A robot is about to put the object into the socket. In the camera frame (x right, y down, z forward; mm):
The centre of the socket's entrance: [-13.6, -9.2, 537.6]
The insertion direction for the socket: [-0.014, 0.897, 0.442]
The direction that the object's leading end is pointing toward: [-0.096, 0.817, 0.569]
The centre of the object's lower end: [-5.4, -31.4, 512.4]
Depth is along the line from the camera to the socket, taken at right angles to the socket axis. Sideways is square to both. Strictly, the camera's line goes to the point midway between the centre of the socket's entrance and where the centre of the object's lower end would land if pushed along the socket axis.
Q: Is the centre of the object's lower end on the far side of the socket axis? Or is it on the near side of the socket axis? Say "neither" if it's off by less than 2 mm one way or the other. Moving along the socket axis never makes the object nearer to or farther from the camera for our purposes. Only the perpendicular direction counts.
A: Near side
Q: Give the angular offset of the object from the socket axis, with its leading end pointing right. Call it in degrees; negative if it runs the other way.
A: -5
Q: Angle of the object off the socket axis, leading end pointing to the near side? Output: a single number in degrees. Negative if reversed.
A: -9
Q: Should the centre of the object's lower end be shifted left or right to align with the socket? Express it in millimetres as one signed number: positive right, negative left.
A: -7.6
